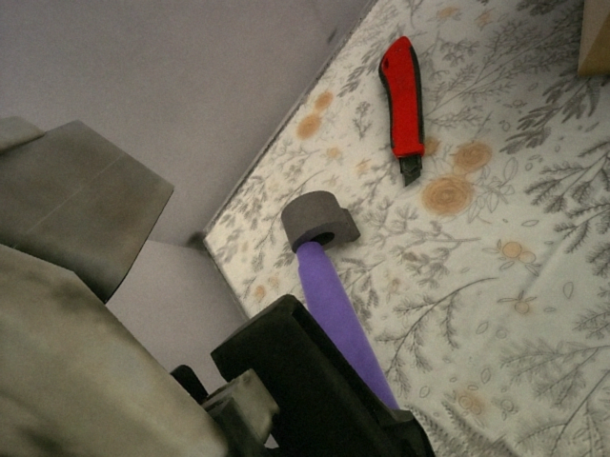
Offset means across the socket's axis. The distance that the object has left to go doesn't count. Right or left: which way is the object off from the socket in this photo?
It's off to the left.
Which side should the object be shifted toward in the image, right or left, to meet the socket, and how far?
Right, 14.4 mm
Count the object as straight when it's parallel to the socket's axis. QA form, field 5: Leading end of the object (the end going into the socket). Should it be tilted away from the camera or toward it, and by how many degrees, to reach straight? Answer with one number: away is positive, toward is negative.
-20°
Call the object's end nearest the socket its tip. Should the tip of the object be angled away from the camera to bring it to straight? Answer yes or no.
no
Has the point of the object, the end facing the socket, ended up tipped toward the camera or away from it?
Away from it
